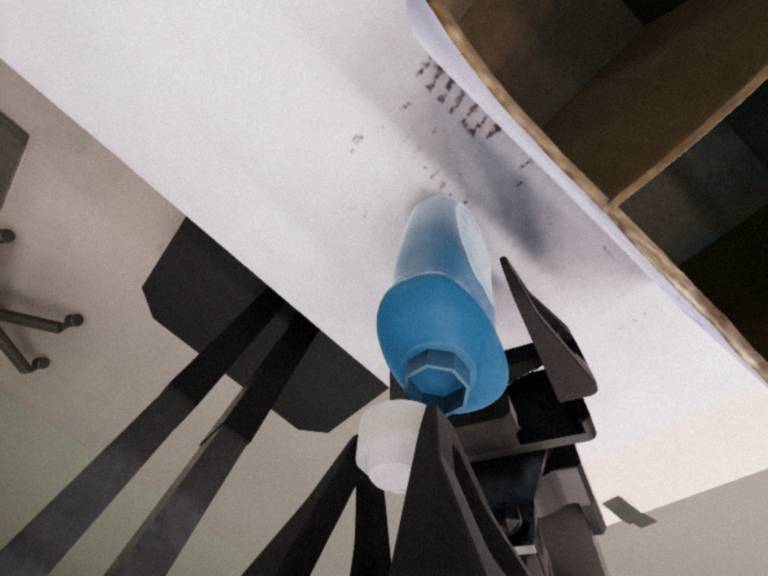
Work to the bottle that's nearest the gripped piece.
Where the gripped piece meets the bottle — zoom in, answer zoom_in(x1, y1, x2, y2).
zoom_in(330, 330, 510, 510)
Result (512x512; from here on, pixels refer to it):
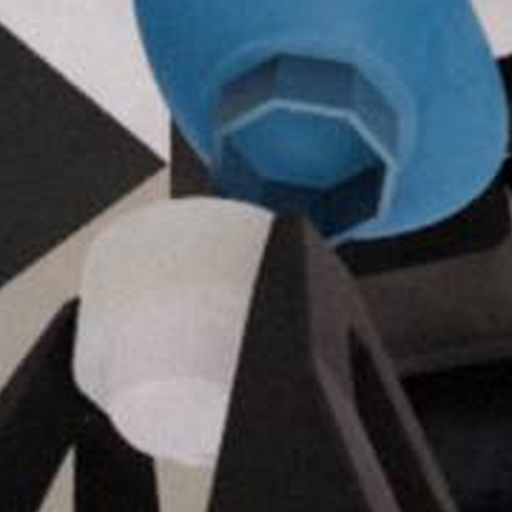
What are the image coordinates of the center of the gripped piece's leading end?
(200, 274)
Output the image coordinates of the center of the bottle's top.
(300, 176)
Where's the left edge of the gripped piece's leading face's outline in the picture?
(83, 271)
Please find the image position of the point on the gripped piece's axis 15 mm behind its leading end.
(203, 380)
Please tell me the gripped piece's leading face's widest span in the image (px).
234 px
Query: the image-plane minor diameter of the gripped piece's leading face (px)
145 px
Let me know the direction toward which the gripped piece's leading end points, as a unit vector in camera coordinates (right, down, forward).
[0.01, -0.56, 0.83]
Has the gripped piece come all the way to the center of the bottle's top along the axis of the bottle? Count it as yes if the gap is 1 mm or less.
No
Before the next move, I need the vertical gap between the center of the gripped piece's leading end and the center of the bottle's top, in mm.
8.6 mm
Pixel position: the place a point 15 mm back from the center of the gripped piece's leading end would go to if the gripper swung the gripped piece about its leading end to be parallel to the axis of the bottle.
(183, 368)
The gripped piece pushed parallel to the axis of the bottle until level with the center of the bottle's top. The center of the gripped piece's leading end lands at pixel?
(209, 228)
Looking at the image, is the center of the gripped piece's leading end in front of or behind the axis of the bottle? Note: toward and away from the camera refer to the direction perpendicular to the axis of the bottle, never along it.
Behind
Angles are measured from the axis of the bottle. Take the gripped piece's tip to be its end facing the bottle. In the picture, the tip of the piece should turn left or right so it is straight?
right
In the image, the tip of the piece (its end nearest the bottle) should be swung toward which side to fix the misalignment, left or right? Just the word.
right
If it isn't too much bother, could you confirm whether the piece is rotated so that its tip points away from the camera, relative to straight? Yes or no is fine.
No
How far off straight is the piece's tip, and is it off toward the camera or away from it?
7°, toward the camera
